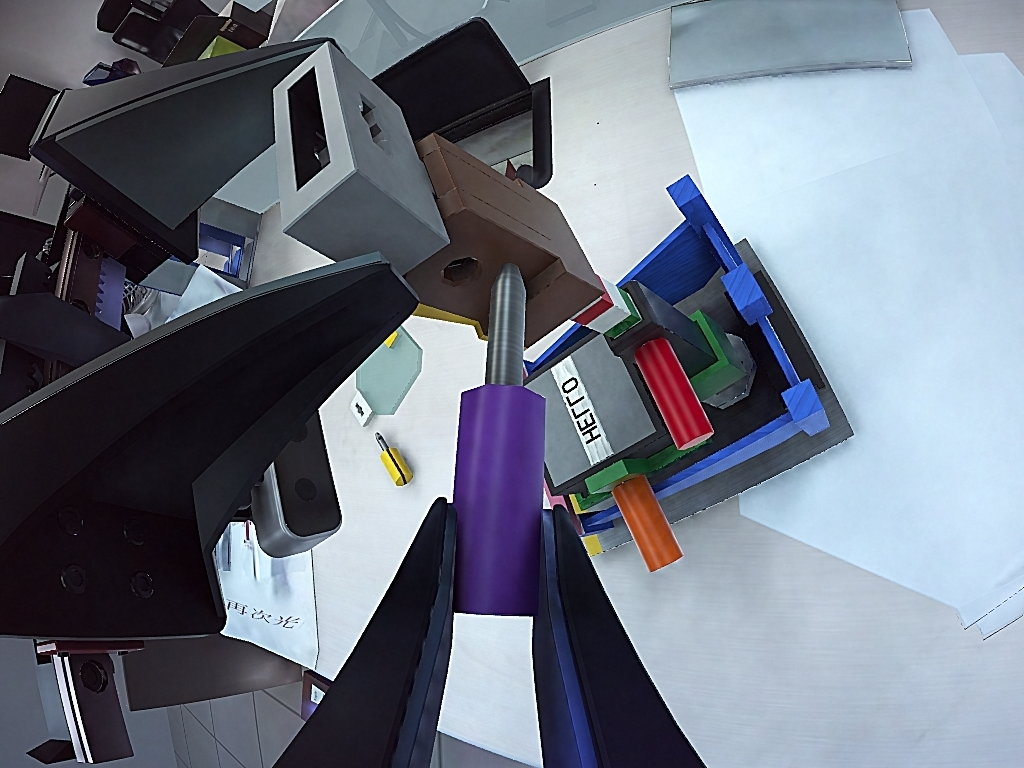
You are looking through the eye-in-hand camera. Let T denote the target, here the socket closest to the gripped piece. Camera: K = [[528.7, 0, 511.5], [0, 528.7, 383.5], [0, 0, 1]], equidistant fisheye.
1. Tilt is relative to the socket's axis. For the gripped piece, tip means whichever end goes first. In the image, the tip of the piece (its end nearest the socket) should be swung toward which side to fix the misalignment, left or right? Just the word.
left
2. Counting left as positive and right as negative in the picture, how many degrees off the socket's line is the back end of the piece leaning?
21°
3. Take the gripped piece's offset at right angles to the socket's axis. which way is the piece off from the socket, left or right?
right
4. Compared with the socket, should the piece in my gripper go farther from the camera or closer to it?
It should go closer to the camera.
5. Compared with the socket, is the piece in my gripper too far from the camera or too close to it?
It's too far from the camera.
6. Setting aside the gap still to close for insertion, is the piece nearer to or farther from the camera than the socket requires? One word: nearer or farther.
farther
